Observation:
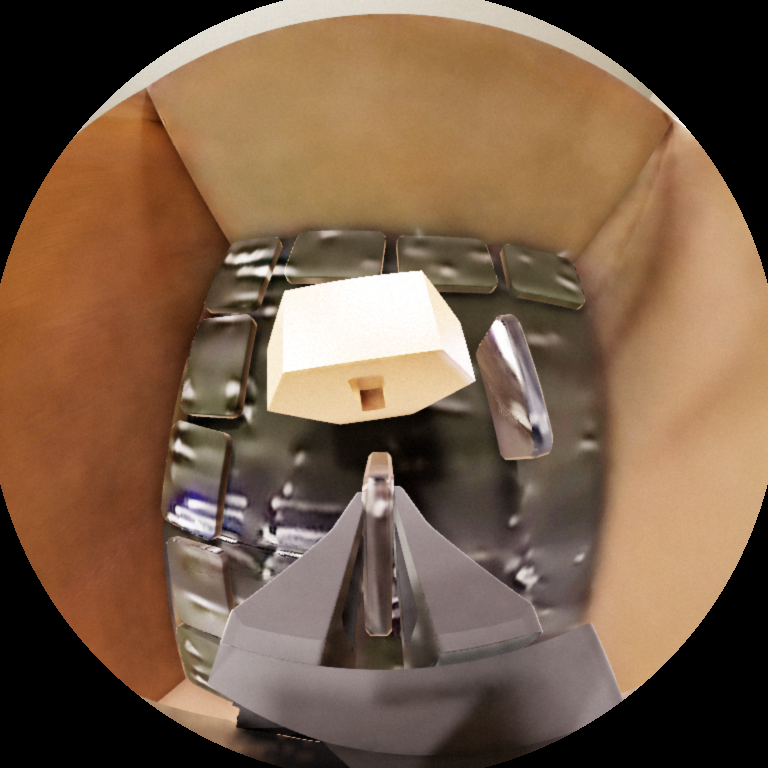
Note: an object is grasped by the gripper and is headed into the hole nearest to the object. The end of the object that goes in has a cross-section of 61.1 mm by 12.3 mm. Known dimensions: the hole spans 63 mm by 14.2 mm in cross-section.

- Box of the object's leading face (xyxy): [365, 450, 391, 476]
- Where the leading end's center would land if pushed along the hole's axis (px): (370, 397)
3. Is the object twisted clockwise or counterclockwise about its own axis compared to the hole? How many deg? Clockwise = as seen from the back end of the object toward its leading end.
0°
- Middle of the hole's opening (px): (370, 397)
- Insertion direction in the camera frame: [-0.14, -0.95, 0.29]
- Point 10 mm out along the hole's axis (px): (373, 417)
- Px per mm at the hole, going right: 2.1
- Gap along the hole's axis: 30.5 mm
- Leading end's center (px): (379, 460)
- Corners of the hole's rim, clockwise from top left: (346, 379), (384, 373), (385, 408), (362, 411)
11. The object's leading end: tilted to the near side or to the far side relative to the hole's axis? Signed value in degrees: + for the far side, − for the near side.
-14
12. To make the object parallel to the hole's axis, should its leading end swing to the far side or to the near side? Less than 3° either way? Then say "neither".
Far side
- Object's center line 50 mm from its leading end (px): (379, 552)
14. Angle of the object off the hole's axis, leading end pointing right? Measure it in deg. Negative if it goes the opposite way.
+8
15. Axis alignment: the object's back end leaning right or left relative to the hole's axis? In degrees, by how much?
Left, 8°
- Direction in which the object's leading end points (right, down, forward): [0.00, -1.00, 0.05]
